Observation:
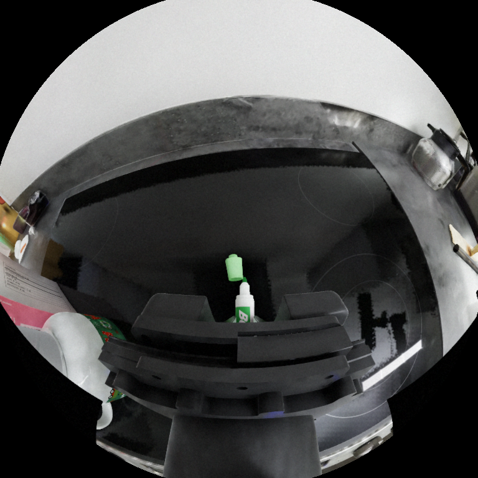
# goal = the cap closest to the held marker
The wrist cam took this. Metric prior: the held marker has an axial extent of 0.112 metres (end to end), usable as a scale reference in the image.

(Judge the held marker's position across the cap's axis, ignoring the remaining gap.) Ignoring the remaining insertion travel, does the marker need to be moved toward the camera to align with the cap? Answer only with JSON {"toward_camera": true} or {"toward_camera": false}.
{"toward_camera": false}
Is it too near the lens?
Yes
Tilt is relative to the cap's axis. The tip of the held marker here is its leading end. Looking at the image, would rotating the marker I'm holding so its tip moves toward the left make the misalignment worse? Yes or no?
No
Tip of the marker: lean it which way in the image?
Left
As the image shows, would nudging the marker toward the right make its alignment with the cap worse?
Yes
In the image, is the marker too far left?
No
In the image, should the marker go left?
Yes
